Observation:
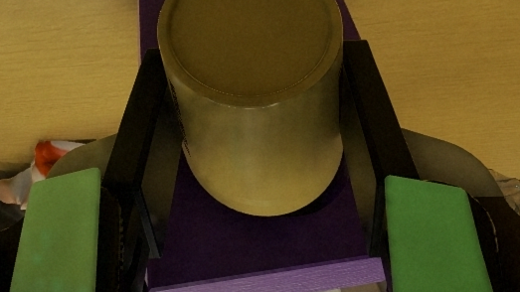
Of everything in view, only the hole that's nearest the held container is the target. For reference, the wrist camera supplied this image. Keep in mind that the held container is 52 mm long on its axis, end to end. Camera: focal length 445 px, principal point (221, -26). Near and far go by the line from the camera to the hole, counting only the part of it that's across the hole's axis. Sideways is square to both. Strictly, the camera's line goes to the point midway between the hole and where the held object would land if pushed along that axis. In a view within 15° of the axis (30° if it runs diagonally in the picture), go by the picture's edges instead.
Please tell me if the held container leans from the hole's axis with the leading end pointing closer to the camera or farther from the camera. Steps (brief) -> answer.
Leading end at (260, 125)
50 mm back along its center line: (247, 19)
If it were straight, that would be at (309, 16)
The difference has a component of 24.8 px closer to the camera
At about 3.71 px/mm, that's 24.8 / 3.71 = 6.7 mm
Its tail end leans asin(6.7 / 50) = 8° that way, so its leading end points farther from the camera
Final answer: Farther

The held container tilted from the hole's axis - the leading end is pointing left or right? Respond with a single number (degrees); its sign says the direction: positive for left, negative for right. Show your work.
Leading end at (260, 125)
50 mm back along its center line: (247, 19)
If it were straight, that would be at (309, 16)
The difference has a component of 52.9 px left
At about 4.97 px/mm, that's 52.9 / 4.97 = 10.6 mm
Its tail end leans asin(10.6 / 50) = 12° that way, so its leading end points right
Final answer: -12

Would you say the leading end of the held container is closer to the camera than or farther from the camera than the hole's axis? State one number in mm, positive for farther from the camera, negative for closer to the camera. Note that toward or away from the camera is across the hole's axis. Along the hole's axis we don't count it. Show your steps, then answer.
Leading end at (260, 125), hole at (276, 129)
Gap along the axis ≈ 12.1 mm
Pushed straight in, it lands at (252, 143)
Its miss has a component of 24.6 px closer to the camera
Scale that way ≈ 2.99 px/mm
Offset = 24.6 / 2.99 = 8.2 mm
Final answer: -8.2

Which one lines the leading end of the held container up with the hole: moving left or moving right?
Right
